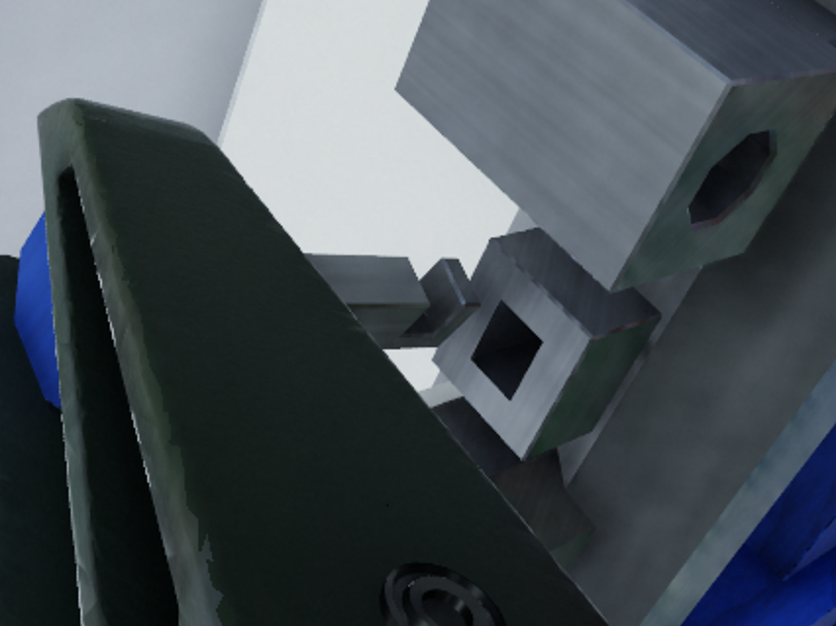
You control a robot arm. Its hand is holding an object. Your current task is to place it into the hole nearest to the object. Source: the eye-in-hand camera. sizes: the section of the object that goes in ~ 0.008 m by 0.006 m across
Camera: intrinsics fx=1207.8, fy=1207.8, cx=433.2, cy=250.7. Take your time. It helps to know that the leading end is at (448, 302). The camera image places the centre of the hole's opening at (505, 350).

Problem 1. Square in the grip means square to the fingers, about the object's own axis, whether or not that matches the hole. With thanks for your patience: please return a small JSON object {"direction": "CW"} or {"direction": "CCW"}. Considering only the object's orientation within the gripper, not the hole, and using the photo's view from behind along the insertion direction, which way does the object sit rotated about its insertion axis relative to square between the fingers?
{"direction": "CW"}
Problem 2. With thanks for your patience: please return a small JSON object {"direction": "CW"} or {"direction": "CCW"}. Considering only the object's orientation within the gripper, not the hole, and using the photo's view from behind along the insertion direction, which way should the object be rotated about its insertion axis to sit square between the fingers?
{"direction": "CCW"}
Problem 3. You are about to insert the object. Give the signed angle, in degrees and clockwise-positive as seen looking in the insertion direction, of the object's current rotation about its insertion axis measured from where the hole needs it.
+15°
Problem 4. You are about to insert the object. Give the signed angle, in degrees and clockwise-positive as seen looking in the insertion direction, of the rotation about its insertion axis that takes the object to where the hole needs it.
-15°
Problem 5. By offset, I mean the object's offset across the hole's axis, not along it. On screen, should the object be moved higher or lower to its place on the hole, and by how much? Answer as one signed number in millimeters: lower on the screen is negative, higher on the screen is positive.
-6.4 mm
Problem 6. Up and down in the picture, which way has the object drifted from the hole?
Up
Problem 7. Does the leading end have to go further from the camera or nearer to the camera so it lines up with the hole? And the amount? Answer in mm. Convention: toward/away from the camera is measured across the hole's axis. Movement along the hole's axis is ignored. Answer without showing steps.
0.8 mm nearer
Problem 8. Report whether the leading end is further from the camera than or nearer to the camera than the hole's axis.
Further
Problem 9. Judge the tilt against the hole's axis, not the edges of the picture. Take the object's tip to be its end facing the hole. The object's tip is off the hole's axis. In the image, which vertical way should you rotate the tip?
Up
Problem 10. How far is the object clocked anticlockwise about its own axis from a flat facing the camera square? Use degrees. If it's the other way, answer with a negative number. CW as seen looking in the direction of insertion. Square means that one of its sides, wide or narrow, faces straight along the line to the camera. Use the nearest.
34
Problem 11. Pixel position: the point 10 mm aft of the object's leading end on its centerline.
(373, 303)
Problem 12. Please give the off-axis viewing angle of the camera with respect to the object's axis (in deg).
47
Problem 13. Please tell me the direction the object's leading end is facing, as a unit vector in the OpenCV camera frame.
[0.73, 0.03, 0.68]
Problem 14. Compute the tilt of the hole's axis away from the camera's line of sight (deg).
45
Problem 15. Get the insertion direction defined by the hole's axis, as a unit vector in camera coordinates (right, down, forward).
[0.71, -0.17, 0.68]
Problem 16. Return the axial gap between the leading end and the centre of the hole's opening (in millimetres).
5.0
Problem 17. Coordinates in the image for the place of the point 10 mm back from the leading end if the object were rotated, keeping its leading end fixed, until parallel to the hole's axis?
(375, 323)
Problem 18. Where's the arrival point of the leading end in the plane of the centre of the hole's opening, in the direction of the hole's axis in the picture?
(482, 293)
